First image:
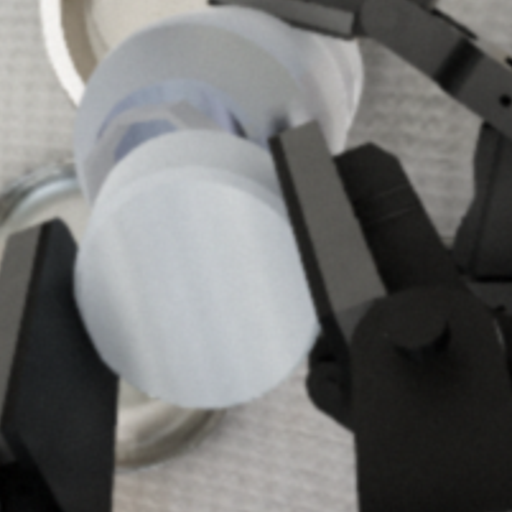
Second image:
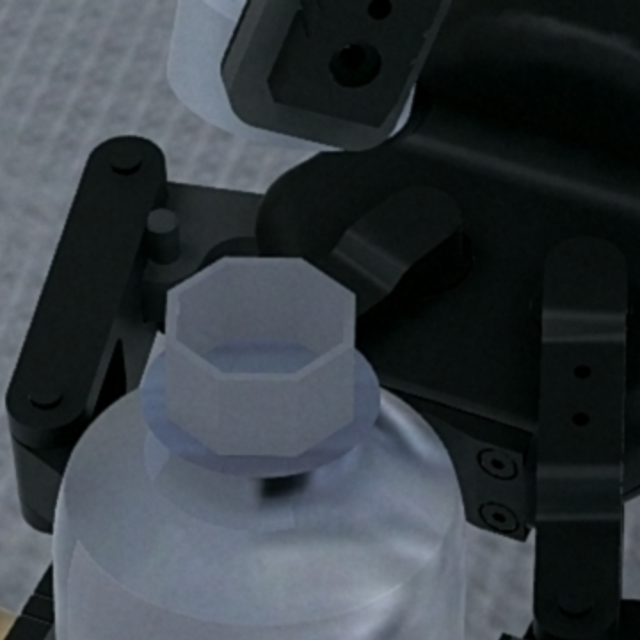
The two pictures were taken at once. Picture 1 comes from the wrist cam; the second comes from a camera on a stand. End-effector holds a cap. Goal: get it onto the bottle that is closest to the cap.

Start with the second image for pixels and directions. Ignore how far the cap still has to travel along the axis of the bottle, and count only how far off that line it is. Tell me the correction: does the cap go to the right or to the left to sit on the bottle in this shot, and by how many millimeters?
To the left, 3.4 millimeters
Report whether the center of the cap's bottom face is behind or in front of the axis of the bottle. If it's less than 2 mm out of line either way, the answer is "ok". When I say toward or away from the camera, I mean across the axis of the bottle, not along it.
Behind
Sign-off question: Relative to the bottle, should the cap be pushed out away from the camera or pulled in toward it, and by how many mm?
In toward the camera, 14.0 mm
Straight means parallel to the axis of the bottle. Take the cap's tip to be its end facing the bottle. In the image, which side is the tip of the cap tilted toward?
Left
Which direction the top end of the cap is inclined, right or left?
It is inclined to the right.
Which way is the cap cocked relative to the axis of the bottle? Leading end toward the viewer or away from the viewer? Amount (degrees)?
9° toward
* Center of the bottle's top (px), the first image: (152, 184)
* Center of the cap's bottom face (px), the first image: (201, 237)
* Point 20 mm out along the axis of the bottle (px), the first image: (117, 214)
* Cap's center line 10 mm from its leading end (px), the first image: (198, 270)
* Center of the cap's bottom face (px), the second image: (288, 88)
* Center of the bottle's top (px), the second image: (260, 317)
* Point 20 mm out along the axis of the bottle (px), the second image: (261, 195)
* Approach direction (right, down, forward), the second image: [-0.02, 0.74, 0.68]
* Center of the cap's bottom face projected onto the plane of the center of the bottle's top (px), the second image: (287, 248)
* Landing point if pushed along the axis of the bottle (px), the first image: (235, 193)
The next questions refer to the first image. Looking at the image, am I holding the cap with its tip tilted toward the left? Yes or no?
Yes
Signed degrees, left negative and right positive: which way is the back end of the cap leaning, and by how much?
+10°
